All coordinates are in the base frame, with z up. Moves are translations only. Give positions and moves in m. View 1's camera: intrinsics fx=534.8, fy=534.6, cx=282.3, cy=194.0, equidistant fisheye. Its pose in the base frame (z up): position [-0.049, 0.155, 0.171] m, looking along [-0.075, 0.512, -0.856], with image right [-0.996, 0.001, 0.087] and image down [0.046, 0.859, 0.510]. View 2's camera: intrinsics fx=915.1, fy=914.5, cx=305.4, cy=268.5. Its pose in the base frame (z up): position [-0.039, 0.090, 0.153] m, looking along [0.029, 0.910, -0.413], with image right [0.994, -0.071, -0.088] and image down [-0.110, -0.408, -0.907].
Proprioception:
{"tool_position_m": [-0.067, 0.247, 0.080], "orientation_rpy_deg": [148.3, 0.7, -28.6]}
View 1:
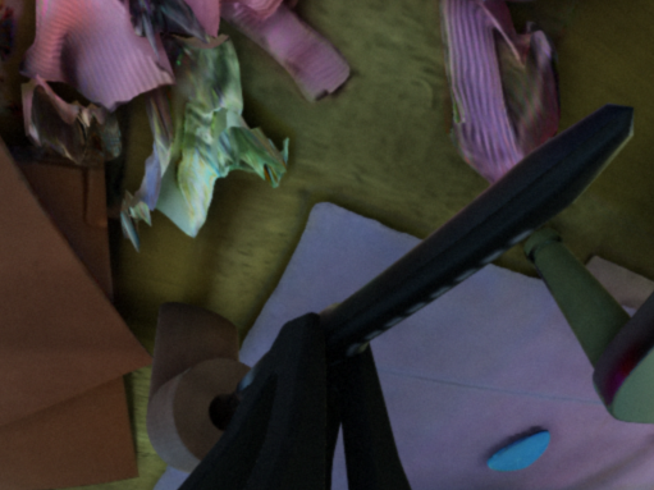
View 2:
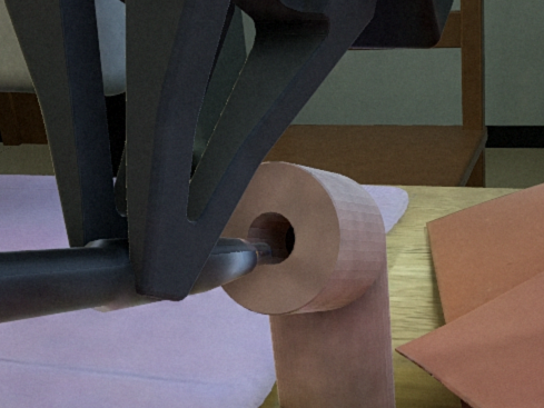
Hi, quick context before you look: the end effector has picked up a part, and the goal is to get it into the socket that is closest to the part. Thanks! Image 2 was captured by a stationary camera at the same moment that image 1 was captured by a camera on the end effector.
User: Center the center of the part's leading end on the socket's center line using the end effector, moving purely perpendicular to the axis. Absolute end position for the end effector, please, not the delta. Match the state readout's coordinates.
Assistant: [-0.066, 0.248, 0.084]

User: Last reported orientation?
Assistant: [148.3, 0.7, -28.6]
